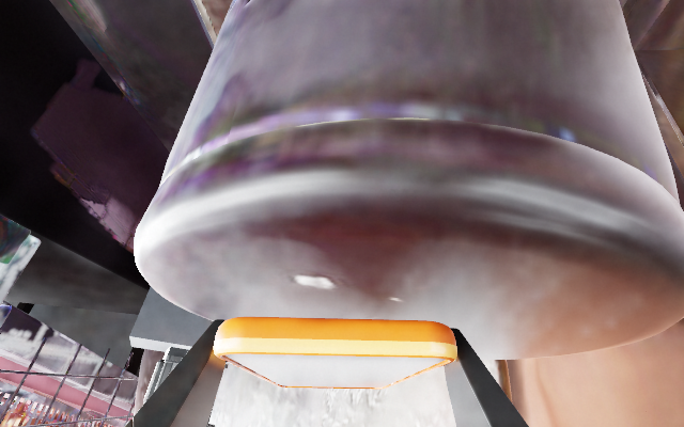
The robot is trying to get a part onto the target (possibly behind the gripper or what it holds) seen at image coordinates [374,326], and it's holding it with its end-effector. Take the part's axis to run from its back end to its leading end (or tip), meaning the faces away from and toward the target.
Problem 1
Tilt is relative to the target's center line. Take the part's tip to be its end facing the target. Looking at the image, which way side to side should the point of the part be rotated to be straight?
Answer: Right
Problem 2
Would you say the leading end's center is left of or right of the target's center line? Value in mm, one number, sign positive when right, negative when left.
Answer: -22
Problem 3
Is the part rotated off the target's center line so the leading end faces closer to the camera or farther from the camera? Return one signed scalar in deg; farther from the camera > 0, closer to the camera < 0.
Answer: 1
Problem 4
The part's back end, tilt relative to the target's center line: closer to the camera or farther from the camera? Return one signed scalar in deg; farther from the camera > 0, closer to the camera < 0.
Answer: -1
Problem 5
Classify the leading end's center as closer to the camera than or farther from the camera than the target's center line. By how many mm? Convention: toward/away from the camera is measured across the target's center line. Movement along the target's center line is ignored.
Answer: Unclear from this view: somewhere between 30 mm closer and 16 mm closer. I'd look again from closer, or from another side.
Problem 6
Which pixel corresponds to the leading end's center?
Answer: [333, 354]
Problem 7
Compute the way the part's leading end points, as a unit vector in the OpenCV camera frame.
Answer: [0.01, -0.85, 0.53]
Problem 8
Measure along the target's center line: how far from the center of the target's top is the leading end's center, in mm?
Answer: 22 mm
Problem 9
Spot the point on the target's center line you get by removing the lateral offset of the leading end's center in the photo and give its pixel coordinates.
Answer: [371, 364]
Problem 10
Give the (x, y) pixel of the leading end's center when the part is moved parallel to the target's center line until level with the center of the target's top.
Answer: [338, 312]
